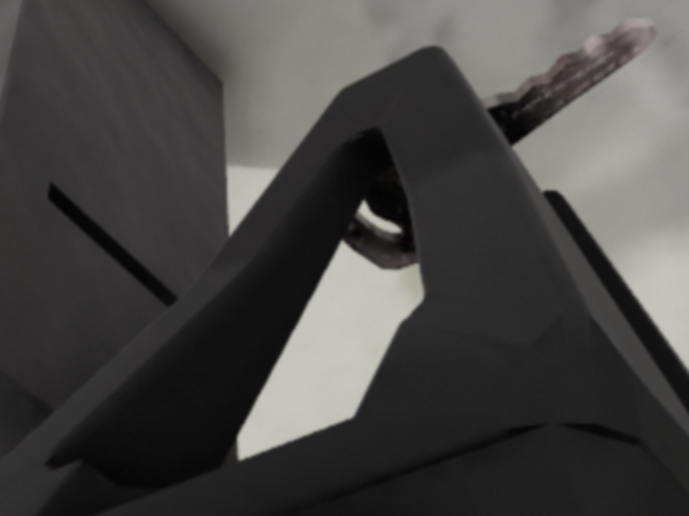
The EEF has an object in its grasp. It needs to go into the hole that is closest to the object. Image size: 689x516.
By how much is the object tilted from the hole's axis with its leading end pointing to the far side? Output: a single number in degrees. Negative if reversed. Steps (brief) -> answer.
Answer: Leading end at [336, 232]
30 mm back along its center line: [540, 99]
If it were straight, that would be at [543, 105]
The difference has a component of 0.6 px to the far side
At about 1.09 px/mm, that's 0.6 / 1.09 = 0.6 mm
Its tail end leans asin(0.6 / 30) = 1° that way, so its leading end points to the near side
Final answer: -1
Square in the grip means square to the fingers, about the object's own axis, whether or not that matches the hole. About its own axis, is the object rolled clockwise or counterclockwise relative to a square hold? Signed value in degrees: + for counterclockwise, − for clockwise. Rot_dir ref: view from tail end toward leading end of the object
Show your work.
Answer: Across its leading end, its midline runs from [296, 191] to [374, 270]
Square in the fingers, that would run from [296, 190] to [374, 272]
So it's rolled about 2° counterclockwise
Final answer: 2
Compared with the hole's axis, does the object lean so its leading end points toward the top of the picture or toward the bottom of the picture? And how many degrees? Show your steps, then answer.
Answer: Leading end at [336, 232]
30 mm back along its center line: [540, 99]
If it were straight, that would be at [543, 105]
The difference has a component of 6.3 px toward the top of the picture
At about 8.47 px/mm, that's 6.3 / 8.47 = 0.7 mm
Its tail end leans asin(0.7 / 30) = 1° that way, so its leading end points toward the bottom of the picture
Final answer: 1° down
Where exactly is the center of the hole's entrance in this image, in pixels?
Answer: [118, 252]
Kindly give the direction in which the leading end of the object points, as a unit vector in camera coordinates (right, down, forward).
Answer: [-0.81, 0.55, 0.19]
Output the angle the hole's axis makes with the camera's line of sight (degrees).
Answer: 64
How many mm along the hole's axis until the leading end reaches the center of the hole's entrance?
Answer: 26.5 mm
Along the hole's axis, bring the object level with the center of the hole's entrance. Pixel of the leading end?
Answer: [166, 336]
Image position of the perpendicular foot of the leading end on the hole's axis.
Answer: [284, 146]
